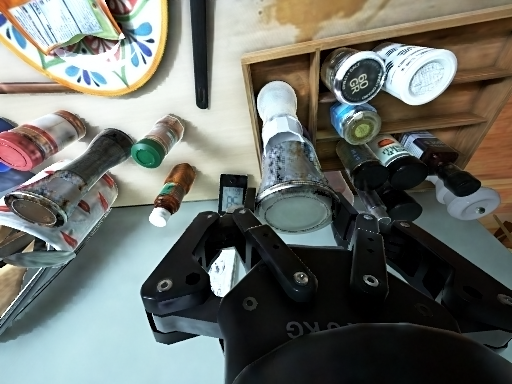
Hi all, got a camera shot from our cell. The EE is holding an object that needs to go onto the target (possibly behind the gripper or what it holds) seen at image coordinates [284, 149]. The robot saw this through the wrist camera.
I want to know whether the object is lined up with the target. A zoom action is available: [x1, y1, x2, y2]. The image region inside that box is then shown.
[230, 100, 380, 250]
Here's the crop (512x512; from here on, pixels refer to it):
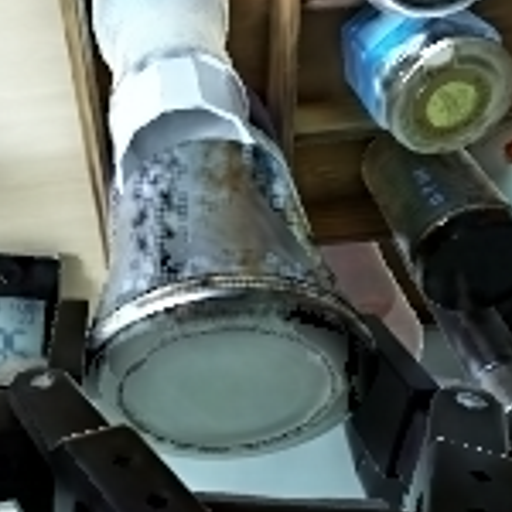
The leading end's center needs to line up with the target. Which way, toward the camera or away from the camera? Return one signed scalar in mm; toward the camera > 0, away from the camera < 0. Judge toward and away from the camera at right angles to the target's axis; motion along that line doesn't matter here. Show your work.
Leading end at (203, 209), target at (185, 169)
Gap along the axis ≈ 17.5 mm
Pushed straight on, it lands at (197, 178)
Its miss has a component of 11.2 px away from the camera
Scale that way ≈ 2.98 px/mm
Offset = 11.2 / 2.98 = 3.8 mm
Final answer: +3.8
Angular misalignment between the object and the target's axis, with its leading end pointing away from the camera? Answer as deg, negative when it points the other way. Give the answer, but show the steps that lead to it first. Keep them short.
Leading end at (203, 209)
50 mm back along its center line: (219, 352)
If it were straight, that would be at (224, 329)
The difference has a component of 23.9 px away from the camera
At about 3.22 px/mm, that's 23.9 / 3.22 = 7.4 mm
Its tail end leans asin(7.4 / 50) = 9° that way, so its leading end points toward the camera
Final answer: -9
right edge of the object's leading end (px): (291, 195)
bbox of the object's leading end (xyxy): [118, 137, 290, 269]
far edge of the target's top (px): (195, 227)
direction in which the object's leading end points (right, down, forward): [0.04, -0.76, 0.65]
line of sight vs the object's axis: 41°
